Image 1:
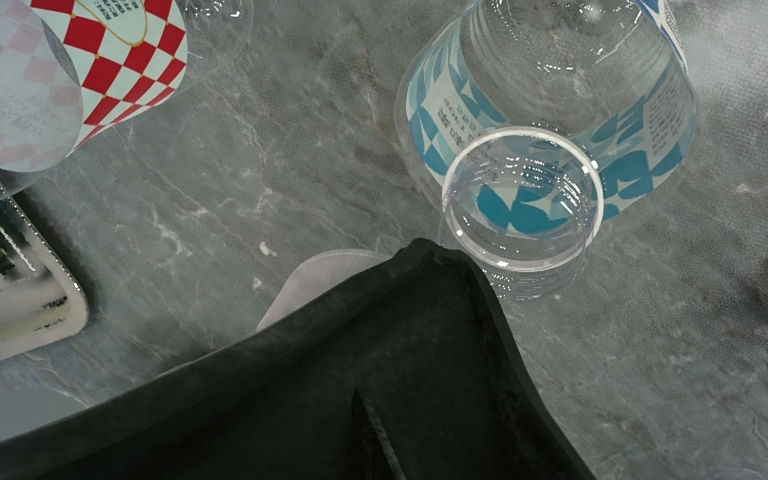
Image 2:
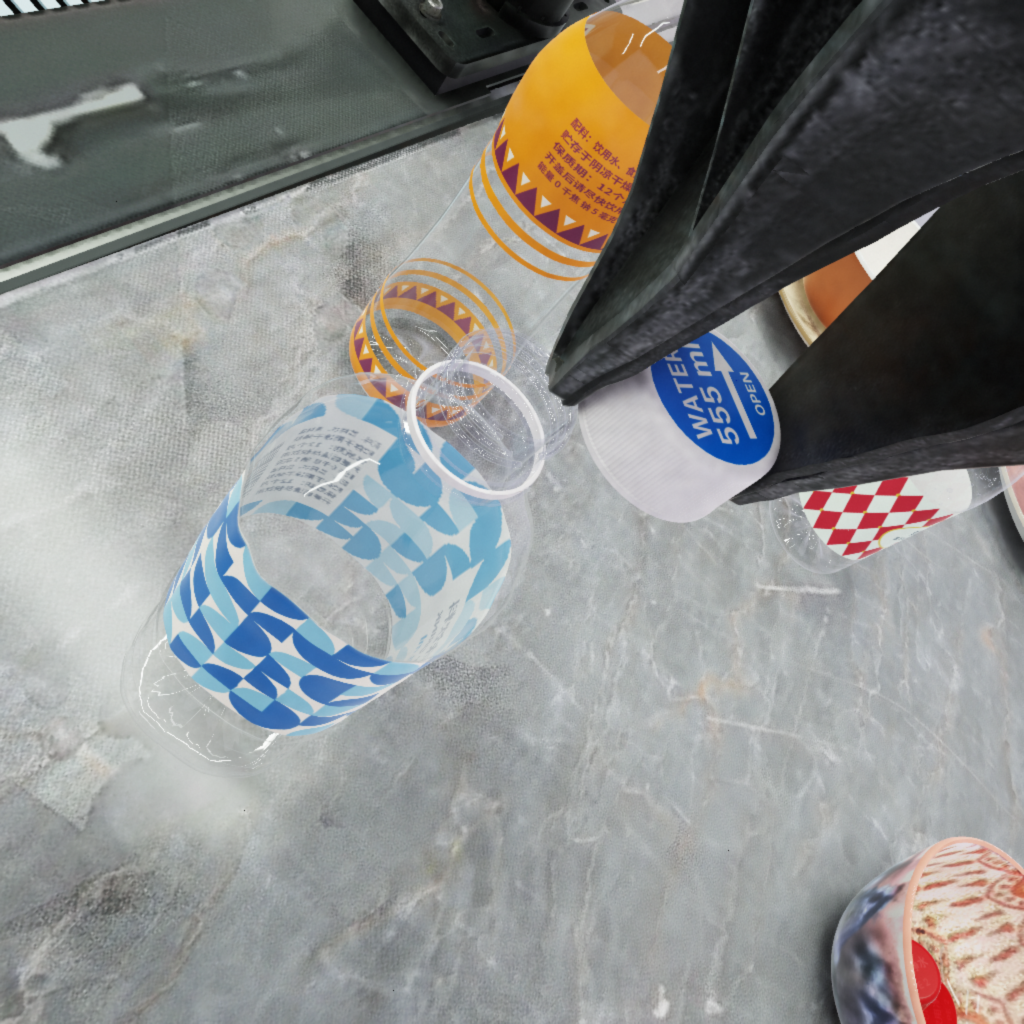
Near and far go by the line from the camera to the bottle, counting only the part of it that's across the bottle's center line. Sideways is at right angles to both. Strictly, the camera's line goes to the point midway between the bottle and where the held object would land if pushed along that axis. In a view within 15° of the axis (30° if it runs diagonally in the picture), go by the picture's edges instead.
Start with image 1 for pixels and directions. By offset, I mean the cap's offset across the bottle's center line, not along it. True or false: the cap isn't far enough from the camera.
False

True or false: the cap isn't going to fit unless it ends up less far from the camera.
True

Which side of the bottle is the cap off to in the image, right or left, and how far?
Left, 16.6 mm

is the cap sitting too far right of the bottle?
no
